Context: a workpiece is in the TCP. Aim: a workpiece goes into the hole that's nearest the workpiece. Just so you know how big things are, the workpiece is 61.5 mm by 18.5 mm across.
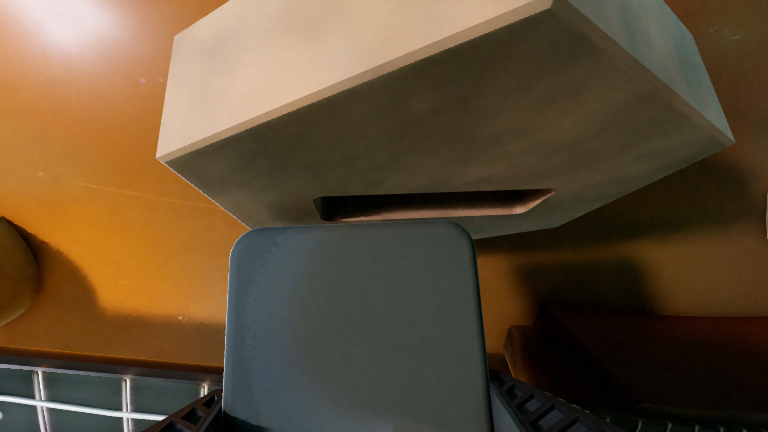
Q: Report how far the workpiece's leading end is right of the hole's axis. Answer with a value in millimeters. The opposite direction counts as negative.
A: -22
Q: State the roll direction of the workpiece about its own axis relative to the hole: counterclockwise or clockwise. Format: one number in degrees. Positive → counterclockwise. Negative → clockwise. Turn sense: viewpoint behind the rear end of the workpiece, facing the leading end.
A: +1
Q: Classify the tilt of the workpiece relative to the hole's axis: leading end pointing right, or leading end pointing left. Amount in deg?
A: 1° right
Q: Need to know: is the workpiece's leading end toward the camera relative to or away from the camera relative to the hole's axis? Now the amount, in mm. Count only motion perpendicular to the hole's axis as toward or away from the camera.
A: 5 mm toward
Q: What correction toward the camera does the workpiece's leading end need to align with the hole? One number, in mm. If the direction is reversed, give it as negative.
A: -5
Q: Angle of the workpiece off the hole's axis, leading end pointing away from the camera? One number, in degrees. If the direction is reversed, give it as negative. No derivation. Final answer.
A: -5
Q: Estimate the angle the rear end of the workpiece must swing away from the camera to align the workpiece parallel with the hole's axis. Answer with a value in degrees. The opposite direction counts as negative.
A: -5
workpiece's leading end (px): (355, 227)
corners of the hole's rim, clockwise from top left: (310, 196), (561, 188), (522, 213), (322, 221)
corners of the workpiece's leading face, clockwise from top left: (241, 225), (462, 217), (446, 228), (263, 236)
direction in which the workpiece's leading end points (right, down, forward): [-0.05, -0.98, 0.20]
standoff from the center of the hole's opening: 6 mm
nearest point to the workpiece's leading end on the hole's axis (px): (433, 227)
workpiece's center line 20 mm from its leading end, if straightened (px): (357, 302)
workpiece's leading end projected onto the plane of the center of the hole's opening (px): (354, 205)
